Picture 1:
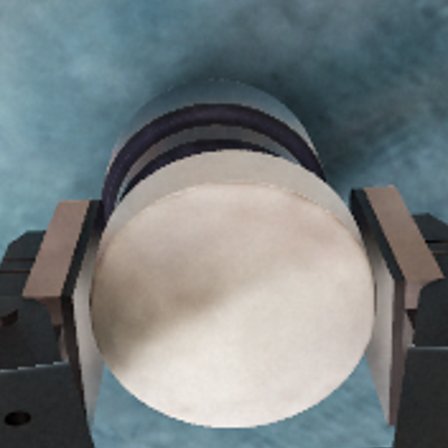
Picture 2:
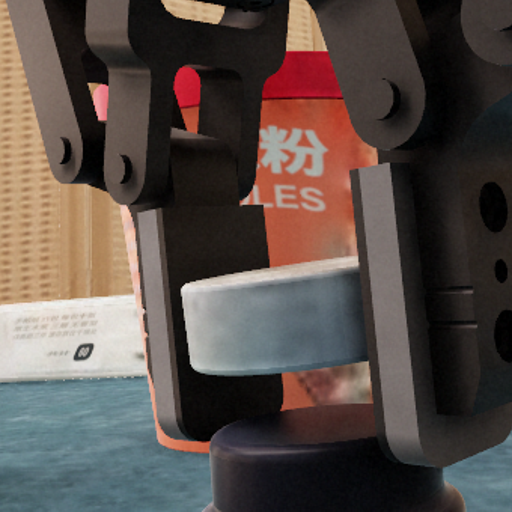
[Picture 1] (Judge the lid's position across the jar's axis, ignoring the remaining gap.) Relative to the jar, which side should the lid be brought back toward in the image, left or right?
Left
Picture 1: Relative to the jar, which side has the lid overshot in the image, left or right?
Right
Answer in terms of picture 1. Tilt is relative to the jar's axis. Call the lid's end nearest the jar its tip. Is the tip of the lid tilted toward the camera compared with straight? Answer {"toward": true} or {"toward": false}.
{"toward": true}
